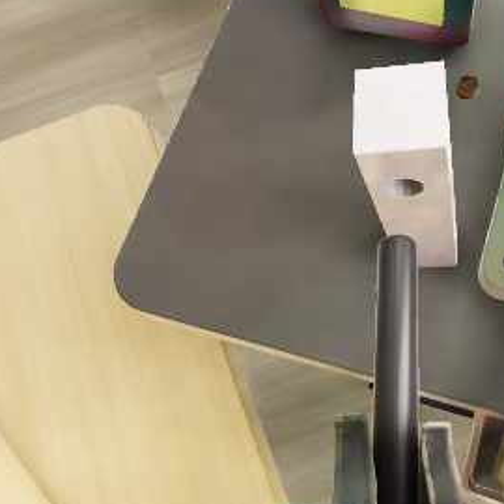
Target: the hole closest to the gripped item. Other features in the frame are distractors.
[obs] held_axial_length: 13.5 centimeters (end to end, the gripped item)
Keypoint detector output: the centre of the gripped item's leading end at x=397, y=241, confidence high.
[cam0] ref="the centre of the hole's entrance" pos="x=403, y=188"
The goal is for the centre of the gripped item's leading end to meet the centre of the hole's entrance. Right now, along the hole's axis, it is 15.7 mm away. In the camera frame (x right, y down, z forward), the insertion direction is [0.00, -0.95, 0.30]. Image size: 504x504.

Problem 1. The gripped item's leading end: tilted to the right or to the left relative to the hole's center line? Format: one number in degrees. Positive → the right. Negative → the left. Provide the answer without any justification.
+0.7
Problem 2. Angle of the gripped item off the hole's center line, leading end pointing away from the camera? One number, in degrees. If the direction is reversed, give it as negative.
+11.7
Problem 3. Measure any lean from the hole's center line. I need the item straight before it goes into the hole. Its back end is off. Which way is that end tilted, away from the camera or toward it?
Toward the camera.
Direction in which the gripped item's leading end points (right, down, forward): [0.02, -0.87, 0.49]
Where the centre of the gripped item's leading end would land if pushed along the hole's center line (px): x=397, y=192
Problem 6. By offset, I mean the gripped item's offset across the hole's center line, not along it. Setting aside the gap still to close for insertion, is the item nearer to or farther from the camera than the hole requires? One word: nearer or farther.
farther
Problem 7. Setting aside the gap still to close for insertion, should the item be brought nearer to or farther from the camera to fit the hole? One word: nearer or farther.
nearer
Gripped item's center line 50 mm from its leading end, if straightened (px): x=399, y=422
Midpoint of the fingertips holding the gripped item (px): x=396, y=461
